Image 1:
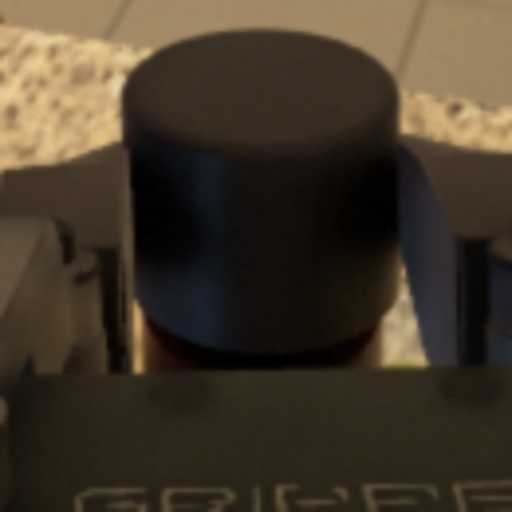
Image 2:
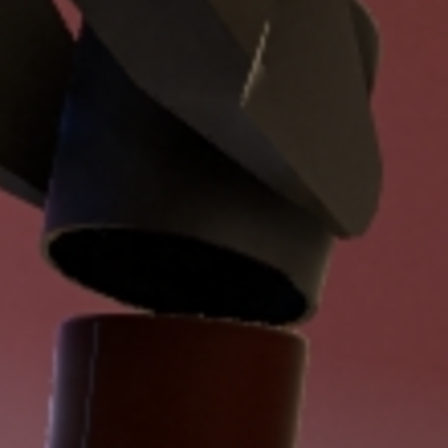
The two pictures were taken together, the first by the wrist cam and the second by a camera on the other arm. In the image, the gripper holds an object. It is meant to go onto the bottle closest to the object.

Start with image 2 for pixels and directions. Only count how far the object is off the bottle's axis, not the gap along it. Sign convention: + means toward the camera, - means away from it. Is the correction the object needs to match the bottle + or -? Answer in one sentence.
The correction is -.
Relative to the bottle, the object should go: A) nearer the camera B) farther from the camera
B
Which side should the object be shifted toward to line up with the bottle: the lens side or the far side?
the far side
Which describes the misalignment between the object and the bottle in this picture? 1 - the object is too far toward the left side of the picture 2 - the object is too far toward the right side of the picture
1
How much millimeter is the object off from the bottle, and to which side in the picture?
1 mm to the left
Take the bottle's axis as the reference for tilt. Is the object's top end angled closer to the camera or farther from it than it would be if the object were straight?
It's angled farther from the camera.
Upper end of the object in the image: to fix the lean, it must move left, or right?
left
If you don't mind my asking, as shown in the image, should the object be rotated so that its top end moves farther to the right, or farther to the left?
Its top end should move 8° farther to the left.
